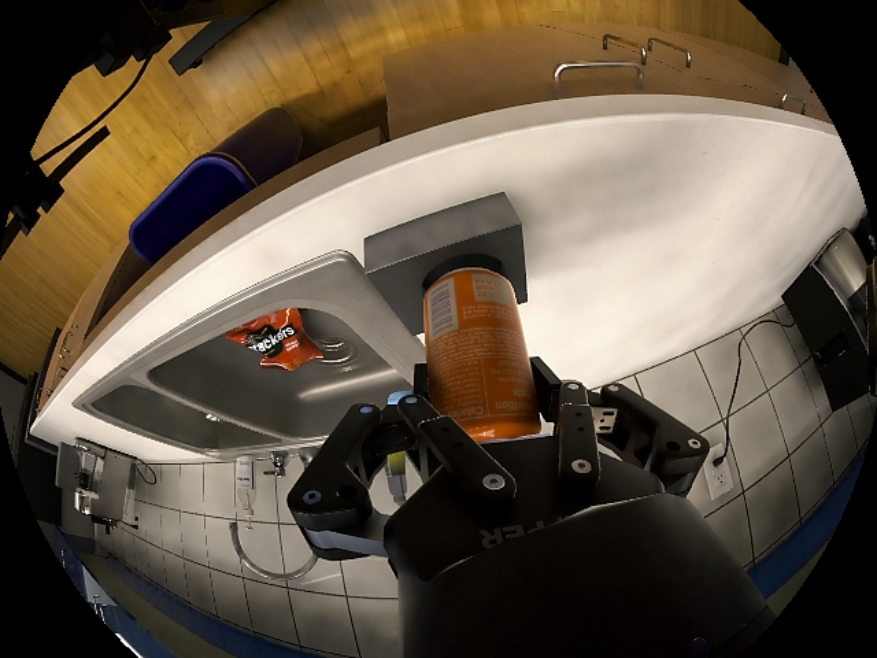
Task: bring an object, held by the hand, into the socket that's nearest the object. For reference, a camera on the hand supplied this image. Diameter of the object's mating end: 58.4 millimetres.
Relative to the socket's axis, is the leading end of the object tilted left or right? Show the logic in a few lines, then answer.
Leading end at [467, 291]
50 mm back along its center line: [477, 361]
If it were straight, that would be at [486, 359]
The difference has a component of 9.8 px left
At about 1.76 px/mm, that's 9.8 / 1.76 = 5.6 mm
Its tail end leans asin(5.6 / 50) = 6° that way, so its leading end points right
Answer: right
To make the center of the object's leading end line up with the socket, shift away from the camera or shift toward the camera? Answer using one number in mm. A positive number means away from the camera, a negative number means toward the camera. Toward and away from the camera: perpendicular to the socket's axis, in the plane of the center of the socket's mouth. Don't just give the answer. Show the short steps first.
Leading end at [467, 291], socket at [465, 285]
Gap along the axis ≈ 5.4 mm
Pushed straight in, it lands at [466, 285]
Its miss has a component of 0.3 px toward the camera
Scale that way ≈ 0.93 px/mm
Offset = 0.3 / 0.93 = 0.3 mm
Answer: +0.3
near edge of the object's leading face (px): [461, 267]
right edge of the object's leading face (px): [504, 284]
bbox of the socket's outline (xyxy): [421, 253, 507, 311]
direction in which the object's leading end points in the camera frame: [-0.06, -0.86, 0.51]
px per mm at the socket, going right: 1.5
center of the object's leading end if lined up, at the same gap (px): [467, 291]
